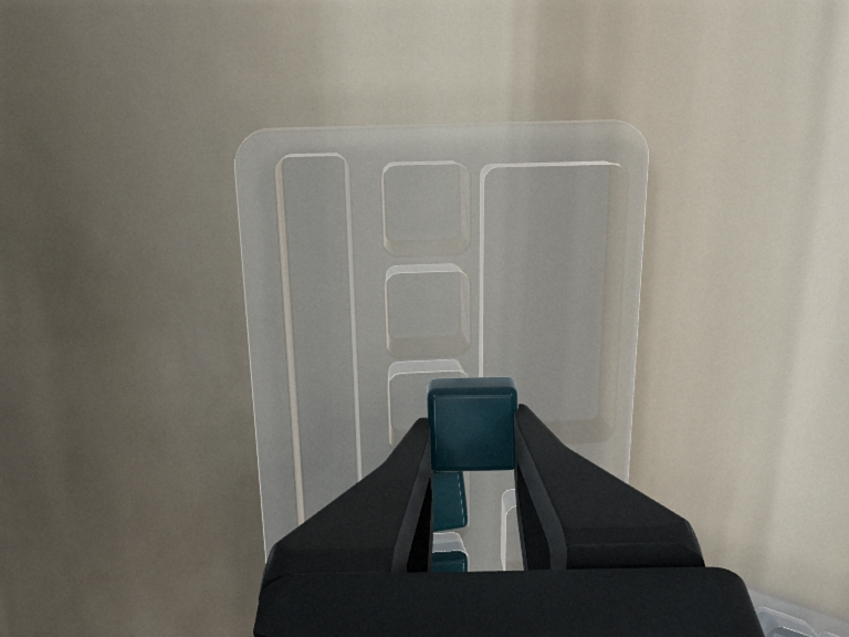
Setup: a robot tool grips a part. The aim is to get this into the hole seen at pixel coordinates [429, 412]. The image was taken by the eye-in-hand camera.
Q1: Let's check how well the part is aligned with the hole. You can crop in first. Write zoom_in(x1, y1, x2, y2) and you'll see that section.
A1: zoom_in(290, 280, 590, 580)
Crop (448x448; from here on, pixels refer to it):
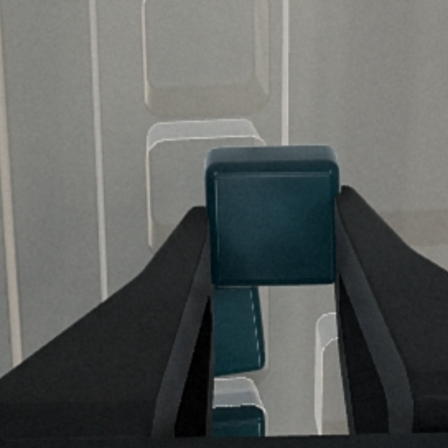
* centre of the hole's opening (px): [208, 198]

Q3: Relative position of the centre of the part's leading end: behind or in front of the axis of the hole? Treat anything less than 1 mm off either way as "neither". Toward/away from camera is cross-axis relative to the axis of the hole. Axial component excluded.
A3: in front

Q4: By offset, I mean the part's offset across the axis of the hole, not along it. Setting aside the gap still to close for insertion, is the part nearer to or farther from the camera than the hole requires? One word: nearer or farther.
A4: nearer
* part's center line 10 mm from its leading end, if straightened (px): [281, 230]
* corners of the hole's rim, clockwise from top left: [145, 141], [269, 135], [269, 253], [148, 259]

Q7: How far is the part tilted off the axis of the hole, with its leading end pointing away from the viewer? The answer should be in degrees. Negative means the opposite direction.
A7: 3
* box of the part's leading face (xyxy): [205, 140, 335, 263]
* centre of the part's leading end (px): [271, 202]
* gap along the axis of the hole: 30.2 mm

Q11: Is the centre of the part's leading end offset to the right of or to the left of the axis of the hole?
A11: right

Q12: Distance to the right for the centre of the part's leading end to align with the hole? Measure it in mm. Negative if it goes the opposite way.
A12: -9.9

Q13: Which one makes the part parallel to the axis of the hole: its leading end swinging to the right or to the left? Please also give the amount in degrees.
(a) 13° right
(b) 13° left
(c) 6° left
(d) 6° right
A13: c

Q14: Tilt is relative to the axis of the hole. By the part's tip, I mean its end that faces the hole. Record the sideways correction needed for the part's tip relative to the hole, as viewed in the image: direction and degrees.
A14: Left, 6°
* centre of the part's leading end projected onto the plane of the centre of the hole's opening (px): [246, 133]
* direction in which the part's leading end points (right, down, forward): [0.02, -0.29, 0.96]
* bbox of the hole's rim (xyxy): [145, 135, 269, 259]
